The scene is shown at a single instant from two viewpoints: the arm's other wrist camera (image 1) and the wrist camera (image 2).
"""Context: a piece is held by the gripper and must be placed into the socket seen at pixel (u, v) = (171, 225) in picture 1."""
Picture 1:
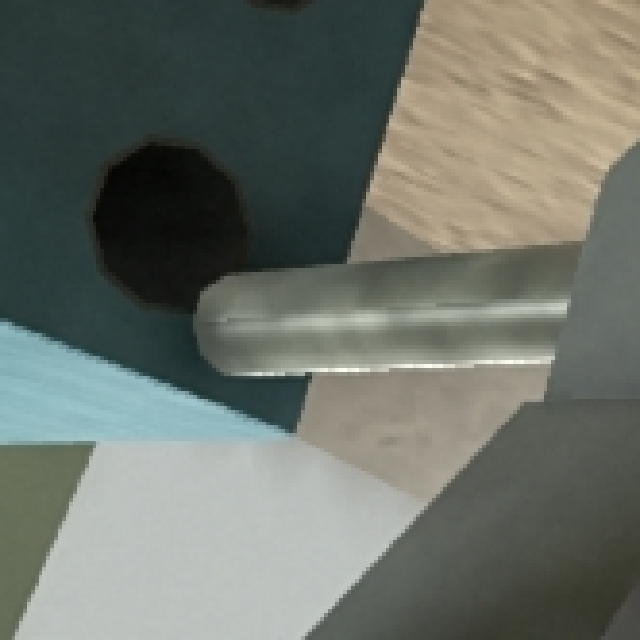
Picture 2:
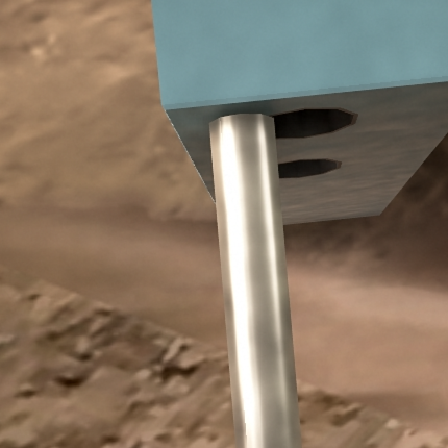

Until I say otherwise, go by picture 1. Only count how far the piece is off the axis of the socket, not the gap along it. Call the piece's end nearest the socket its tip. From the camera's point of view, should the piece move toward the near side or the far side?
Toward the near side.
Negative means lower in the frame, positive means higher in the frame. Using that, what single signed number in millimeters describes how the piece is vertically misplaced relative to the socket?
-9 mm
